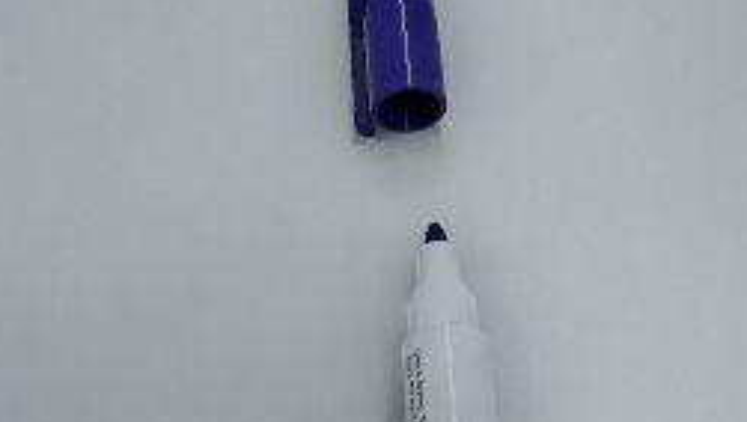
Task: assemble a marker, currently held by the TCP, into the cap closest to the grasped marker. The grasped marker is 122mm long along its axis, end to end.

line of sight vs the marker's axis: 49°
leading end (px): (434, 223)
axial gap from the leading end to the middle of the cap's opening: 28.0 mm
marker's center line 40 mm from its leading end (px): (449, 402)
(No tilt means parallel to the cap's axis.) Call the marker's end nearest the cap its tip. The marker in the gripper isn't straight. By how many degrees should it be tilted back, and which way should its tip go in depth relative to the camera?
12°, tip toward the camera
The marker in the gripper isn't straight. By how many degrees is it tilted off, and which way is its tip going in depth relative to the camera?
12°, tip away from the camera
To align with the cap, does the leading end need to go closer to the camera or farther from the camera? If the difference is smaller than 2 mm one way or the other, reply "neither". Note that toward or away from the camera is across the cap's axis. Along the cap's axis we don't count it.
farther
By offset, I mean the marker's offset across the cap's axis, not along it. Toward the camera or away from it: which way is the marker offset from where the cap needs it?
Toward
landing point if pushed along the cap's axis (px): (421, 98)
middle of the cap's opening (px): (409, 110)
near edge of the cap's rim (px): (406, 90)
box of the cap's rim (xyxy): [376, 90, 441, 130]
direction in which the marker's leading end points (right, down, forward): [-0.03, -0.87, 0.49]
